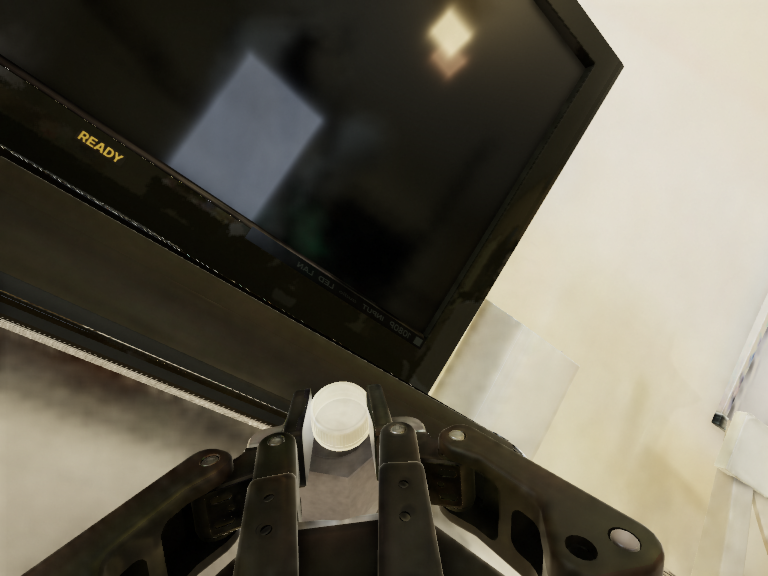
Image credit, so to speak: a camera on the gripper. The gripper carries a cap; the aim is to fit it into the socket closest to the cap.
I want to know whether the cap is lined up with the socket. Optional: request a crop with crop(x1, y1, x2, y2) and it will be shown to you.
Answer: crop(260, 370, 410, 520)
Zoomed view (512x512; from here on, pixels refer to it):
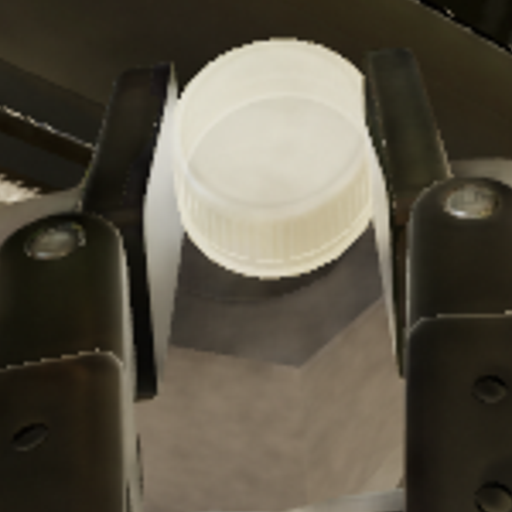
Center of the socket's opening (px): [256, 217]

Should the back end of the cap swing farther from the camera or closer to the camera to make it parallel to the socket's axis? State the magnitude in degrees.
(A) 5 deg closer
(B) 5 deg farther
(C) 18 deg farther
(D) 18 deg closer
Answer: C

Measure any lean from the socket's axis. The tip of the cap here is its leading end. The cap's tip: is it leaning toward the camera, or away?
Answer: away
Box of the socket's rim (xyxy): [149, 147, 361, 300]
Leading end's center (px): [279, 178]
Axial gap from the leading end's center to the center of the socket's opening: 8.1 mm
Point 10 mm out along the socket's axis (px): [253, 157]
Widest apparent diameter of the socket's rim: 215 px
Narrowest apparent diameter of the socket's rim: 151 px

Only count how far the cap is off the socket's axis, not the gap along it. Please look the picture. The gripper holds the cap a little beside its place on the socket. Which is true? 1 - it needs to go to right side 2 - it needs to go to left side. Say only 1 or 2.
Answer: 2

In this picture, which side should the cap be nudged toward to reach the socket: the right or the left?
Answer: It should be nudged toward the left.

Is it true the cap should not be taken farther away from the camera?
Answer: No

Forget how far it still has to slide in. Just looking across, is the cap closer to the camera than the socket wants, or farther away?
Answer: closer
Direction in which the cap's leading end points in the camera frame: [-0.02, 0.79, 0.61]
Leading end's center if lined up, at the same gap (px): [253, 168]
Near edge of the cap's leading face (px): [286, 277]
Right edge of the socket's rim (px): [361, 205]
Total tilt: 18 deg
